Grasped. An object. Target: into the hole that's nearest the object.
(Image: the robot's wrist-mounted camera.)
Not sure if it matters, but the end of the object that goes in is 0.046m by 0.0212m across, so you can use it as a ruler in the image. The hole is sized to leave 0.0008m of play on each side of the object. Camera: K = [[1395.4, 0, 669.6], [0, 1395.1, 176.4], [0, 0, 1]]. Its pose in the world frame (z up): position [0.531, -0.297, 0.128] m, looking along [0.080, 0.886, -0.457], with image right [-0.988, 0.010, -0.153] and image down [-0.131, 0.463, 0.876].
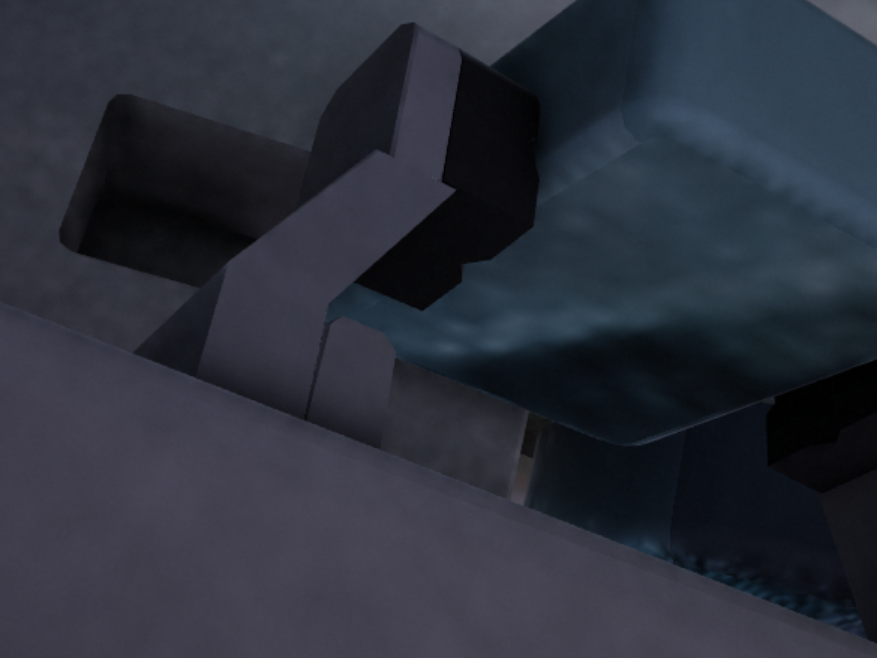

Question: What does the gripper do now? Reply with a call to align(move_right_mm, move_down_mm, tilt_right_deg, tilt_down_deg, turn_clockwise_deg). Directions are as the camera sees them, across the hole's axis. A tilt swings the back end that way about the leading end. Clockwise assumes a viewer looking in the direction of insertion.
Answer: align(-25.4, -16.0, -16, 3, 0)
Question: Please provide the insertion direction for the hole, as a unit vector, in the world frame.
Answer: [0.41, 0.91, 0.00]
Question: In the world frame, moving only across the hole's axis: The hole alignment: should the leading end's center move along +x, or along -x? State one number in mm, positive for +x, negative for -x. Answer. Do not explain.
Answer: 25.3
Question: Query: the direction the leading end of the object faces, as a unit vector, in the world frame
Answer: [0.63, 0.77, 0.10]
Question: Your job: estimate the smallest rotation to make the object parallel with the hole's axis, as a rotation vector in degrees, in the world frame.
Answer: [-5, 2, 15]
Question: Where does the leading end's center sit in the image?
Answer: [490, 317]
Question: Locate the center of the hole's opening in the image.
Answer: [269, 221]
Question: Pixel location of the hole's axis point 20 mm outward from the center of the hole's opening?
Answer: [293, 163]
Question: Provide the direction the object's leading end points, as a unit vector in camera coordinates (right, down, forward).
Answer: [-0.63, 0.36, 0.69]
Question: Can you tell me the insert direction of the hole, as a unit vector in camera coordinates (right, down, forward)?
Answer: [-0.39, 0.37, 0.84]
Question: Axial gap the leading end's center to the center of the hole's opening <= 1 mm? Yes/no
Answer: no
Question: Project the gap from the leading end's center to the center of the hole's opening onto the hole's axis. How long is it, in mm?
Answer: 19.8 mm
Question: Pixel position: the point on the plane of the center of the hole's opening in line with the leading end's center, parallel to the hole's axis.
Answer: [448, 359]
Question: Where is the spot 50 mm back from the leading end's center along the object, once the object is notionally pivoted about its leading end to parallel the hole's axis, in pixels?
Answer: [644, 162]
